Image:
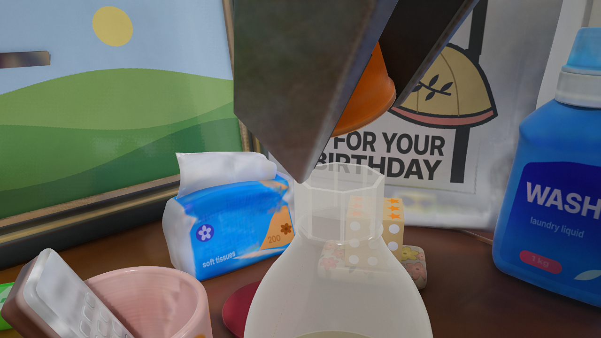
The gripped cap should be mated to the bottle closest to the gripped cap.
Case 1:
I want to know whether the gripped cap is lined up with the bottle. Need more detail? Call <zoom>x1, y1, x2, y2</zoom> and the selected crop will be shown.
<zoom>250, 30, 450, 230</zoom>
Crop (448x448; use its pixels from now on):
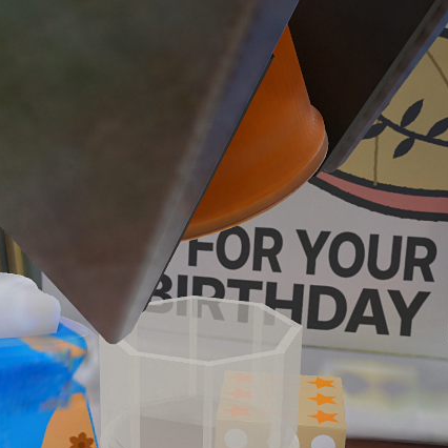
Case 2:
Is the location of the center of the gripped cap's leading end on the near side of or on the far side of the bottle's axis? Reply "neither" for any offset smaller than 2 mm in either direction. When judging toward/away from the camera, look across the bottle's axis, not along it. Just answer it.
neither
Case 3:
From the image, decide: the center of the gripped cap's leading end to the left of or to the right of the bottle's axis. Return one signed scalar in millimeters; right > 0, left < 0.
0
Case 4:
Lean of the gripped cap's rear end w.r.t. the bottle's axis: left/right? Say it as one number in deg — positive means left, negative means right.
18.0
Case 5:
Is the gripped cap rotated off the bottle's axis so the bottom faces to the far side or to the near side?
far side
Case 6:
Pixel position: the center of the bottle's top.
(201, 326)
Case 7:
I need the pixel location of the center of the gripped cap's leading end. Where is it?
(201, 177)
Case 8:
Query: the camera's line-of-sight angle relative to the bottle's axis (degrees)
69.7°
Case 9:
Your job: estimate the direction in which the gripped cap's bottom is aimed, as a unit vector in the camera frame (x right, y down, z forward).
[0.34, 0.80, 0.50]
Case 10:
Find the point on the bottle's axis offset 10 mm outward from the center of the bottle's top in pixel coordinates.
(202, 258)
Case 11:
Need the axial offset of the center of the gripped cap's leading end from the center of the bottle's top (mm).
21 mm
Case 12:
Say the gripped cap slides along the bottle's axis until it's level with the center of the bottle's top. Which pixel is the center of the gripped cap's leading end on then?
(197, 328)
